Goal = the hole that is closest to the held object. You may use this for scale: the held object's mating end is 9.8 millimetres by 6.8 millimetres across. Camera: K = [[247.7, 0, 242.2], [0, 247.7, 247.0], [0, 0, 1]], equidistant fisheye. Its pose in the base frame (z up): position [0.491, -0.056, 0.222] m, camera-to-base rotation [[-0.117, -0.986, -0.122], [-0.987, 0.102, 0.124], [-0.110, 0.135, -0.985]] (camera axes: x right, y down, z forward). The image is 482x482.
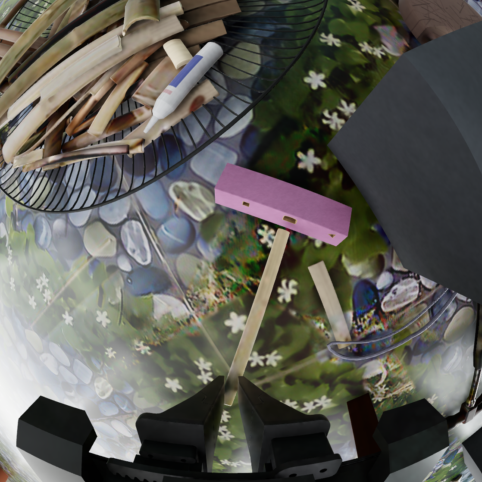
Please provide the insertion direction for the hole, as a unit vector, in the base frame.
[0.78, -0.37, -0.50]
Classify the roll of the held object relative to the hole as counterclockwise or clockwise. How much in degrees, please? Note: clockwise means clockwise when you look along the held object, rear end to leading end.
Unclear from this view: somewhere between 27.0 deg clockwise and 10.0 deg counterclockwise. I'd look again from closer, or from another side.
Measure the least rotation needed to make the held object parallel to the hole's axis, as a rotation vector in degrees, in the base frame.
[0, 0, 0]
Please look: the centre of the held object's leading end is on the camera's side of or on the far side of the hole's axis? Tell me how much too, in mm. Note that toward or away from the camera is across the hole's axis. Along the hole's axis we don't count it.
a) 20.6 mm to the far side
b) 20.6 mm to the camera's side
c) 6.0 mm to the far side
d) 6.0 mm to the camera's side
c
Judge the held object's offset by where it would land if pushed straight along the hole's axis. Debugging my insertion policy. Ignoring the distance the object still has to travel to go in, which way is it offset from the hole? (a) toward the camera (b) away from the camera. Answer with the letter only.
b
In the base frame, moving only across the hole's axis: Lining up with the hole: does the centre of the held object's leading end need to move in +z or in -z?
+z
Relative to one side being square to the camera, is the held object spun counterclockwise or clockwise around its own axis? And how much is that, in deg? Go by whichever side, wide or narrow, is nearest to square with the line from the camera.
Hard to tell from this view: somewhere between 31.0 deg clockwise and 7.0 deg counterclockwise. A closer look or another angle would help.
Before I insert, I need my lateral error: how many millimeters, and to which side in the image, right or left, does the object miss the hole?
2.1 mm, left
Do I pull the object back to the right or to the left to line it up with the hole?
right
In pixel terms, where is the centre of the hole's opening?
(289, 219)
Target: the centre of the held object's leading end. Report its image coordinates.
(283, 230)
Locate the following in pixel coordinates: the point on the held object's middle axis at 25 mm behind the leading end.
(275, 259)
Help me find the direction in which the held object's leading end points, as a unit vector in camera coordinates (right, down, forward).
[0.33, -0.88, 0.35]
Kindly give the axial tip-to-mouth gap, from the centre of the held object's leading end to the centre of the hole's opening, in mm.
7.9
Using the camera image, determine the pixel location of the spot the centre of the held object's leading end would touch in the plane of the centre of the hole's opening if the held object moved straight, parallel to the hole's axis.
(286, 222)
